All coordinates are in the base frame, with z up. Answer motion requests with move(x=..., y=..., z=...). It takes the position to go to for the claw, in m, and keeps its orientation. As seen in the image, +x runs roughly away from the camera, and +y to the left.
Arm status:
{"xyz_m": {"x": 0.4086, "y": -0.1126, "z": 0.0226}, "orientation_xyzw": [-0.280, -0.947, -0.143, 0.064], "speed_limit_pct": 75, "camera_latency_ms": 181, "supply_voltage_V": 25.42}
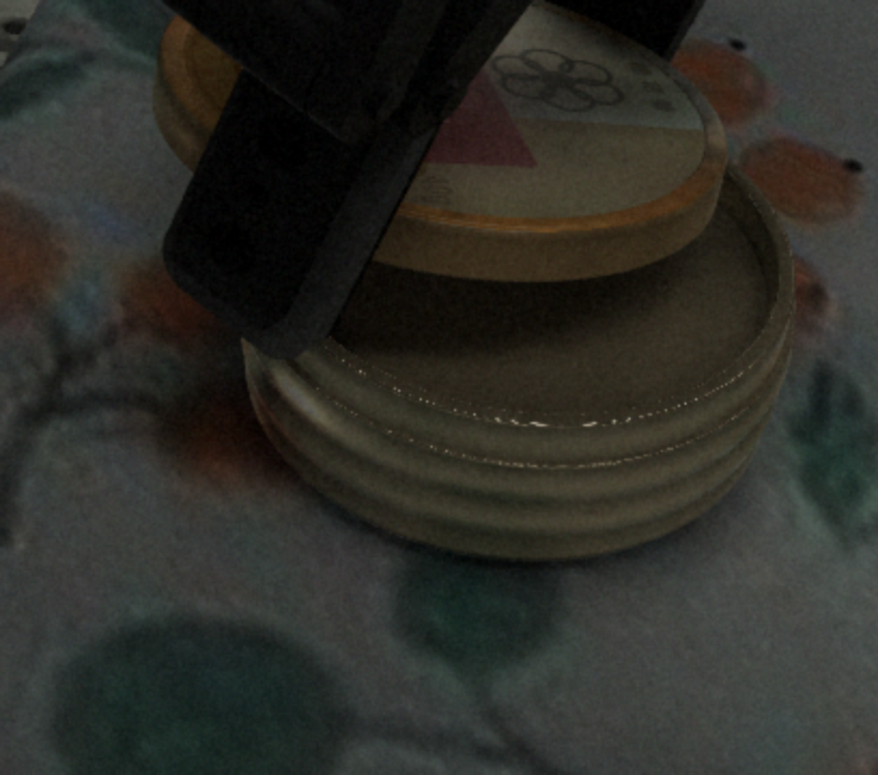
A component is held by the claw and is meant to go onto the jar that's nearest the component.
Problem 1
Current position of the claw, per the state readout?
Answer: {"x": 0.4086, "y": -0.1126, "z": 0.0226}

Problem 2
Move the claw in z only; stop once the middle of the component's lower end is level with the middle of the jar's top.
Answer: move(x=0.4086, y=-0.1126, z=0.0142)

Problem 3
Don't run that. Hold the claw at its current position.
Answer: move(x=0.4086, y=-0.1126, z=0.0226)
